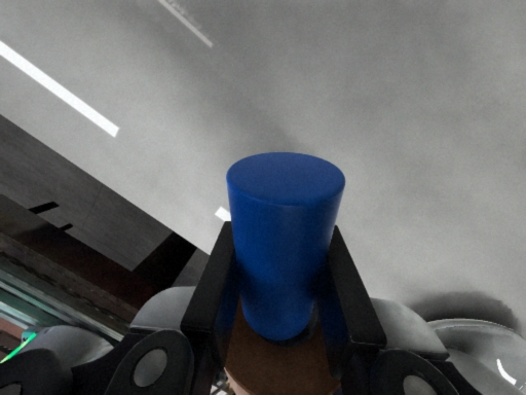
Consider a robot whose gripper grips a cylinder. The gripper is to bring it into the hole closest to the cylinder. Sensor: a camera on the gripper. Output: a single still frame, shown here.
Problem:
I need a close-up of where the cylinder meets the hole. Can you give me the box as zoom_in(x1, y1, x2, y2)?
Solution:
zoom_in(170, 135, 430, 395)
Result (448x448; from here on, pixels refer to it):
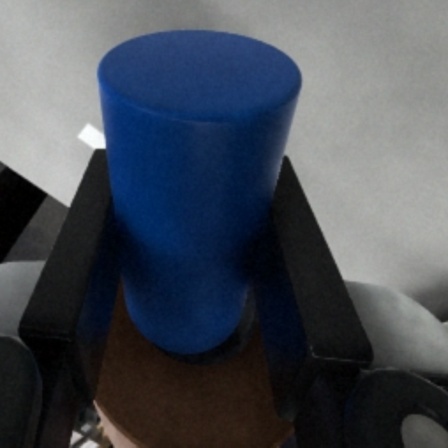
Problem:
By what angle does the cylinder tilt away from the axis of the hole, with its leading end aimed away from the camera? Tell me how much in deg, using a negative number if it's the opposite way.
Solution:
-3
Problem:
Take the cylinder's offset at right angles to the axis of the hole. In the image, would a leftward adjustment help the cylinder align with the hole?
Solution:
No
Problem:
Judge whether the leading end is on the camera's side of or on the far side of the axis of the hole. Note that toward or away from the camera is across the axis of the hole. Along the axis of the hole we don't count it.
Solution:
Camera's side
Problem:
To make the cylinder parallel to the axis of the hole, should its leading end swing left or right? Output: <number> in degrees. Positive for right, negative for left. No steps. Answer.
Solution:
-1
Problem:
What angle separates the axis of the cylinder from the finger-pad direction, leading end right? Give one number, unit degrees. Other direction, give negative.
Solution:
0
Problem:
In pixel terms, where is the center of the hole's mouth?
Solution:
(195, 286)
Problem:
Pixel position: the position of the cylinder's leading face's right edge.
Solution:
(244, 296)
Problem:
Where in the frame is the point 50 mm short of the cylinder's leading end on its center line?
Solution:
(193, 119)
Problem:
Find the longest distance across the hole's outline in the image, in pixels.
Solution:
129 px
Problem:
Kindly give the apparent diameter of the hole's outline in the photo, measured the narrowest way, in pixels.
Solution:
115 px
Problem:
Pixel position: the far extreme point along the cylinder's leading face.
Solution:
(190, 234)
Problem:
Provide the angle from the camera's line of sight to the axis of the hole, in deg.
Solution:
26°
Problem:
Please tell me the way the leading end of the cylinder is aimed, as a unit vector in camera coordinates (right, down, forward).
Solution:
[0.01, 0.84, 0.53]
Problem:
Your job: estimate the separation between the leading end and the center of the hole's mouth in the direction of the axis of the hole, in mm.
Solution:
3 mm
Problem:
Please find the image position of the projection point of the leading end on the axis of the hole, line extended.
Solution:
(195, 279)
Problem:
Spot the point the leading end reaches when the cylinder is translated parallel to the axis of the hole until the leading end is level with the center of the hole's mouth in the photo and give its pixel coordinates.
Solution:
(183, 291)
